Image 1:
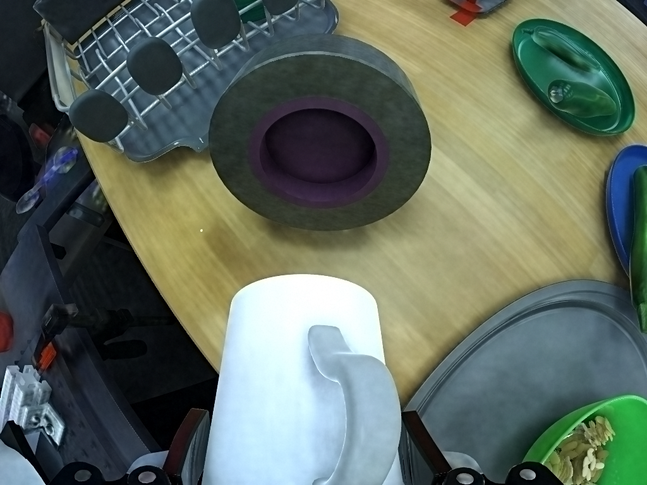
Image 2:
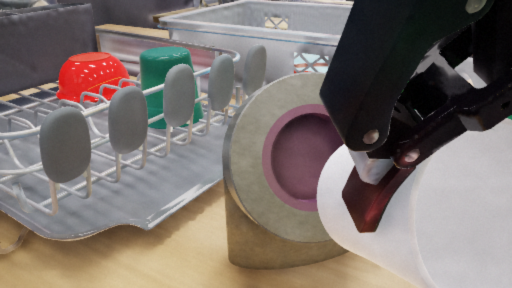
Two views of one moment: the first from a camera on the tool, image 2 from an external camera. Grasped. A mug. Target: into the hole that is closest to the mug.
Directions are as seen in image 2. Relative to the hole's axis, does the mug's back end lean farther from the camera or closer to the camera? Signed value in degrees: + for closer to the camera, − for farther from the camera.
-4.6
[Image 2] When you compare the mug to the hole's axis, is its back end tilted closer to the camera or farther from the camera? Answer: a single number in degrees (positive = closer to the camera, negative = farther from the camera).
-4.6
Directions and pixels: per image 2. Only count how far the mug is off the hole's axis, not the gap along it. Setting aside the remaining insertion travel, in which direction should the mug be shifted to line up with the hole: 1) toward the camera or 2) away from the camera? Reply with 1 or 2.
1
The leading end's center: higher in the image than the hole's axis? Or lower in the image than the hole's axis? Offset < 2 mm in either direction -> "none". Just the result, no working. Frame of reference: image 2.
lower
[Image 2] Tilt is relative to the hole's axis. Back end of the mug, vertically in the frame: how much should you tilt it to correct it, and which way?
2.0°, down
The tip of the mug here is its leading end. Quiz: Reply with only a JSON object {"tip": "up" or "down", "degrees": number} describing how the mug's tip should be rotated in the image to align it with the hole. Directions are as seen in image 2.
{"tip": "up", "degrees": 2.0}
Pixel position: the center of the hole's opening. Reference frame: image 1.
x=317, y=160
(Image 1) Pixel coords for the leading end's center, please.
x=303, y=312
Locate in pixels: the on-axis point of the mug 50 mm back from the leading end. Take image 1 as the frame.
x=303, y=428
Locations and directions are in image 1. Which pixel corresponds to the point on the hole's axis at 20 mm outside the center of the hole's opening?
x=314, y=183
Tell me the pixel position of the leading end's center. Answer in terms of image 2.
x=368, y=194
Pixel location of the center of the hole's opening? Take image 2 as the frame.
x=314, y=157
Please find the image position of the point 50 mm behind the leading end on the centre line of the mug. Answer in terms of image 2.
x=432, y=205
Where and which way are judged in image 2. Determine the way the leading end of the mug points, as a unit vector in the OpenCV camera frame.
[-0.31, 0.02, 0.95]
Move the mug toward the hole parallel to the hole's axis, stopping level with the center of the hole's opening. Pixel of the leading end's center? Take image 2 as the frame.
x=314, y=181
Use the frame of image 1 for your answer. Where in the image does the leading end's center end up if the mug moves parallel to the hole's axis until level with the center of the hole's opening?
x=317, y=183
